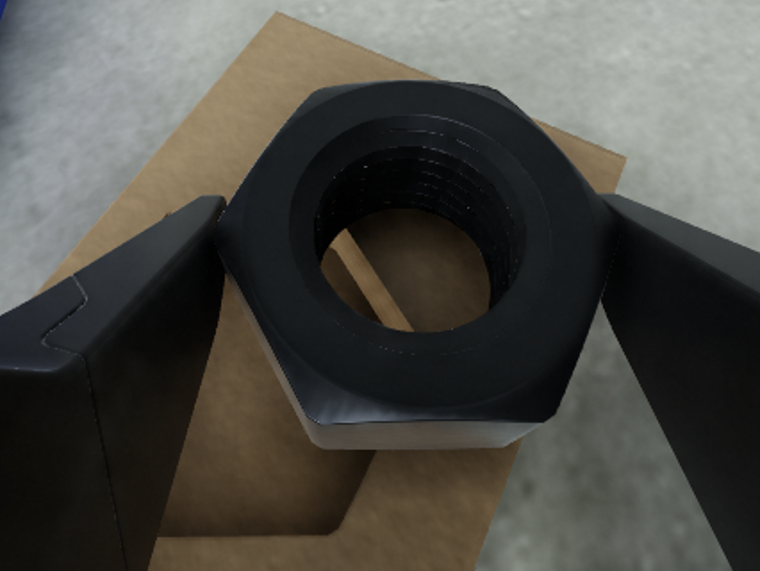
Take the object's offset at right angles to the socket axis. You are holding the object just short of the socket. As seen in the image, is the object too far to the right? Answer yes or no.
Yes
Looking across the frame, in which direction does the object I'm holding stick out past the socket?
To the right.
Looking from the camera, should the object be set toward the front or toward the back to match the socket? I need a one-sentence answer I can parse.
It should be set toward the front.
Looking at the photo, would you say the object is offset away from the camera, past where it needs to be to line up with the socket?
Yes
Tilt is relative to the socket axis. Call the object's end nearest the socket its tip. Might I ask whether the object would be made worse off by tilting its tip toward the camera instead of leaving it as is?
No
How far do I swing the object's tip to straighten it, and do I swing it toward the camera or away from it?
2°, toward the camera
